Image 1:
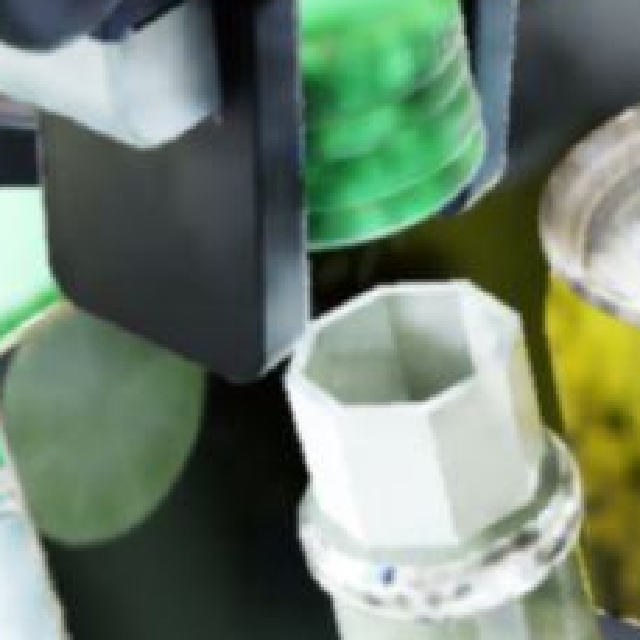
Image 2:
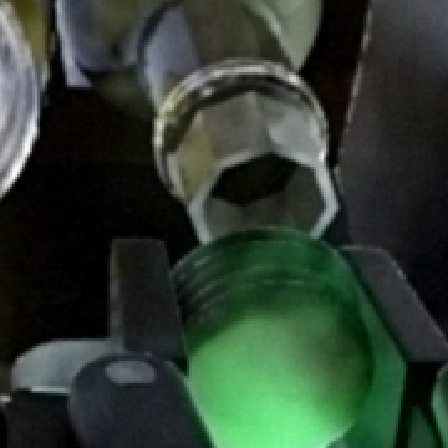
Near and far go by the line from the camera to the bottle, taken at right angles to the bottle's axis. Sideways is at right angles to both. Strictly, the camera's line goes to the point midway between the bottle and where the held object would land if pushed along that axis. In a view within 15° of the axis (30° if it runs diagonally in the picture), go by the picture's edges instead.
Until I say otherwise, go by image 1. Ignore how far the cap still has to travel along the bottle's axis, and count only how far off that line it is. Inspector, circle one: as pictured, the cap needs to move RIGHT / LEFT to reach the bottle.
Right

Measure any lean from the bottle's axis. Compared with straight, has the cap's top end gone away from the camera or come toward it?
Away

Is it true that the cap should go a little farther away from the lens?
No

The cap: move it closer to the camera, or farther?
Closer

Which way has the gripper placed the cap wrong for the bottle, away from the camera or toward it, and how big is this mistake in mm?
Away from the camera, 5.8 mm.

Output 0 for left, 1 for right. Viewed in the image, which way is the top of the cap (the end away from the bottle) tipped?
1
